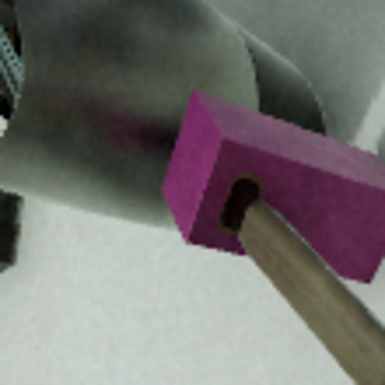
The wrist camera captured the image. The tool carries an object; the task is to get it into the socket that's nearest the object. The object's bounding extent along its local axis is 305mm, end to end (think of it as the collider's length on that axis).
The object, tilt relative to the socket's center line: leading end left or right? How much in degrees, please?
left, 8°

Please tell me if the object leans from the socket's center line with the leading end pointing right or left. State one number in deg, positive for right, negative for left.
-8

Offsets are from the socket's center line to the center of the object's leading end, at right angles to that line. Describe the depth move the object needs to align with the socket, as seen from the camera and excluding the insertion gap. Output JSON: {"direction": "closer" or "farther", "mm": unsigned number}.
{"direction": "closer", "mm": 4.8}

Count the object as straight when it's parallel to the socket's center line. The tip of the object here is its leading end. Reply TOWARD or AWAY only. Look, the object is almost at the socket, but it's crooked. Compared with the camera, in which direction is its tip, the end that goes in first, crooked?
TOWARD

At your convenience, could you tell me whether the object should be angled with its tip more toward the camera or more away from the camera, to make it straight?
Away

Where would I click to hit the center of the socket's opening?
x=240, y=204

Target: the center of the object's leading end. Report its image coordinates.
x=250, y=219

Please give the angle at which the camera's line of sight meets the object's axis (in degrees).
37°

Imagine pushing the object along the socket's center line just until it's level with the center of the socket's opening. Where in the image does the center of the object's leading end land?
x=247, y=214
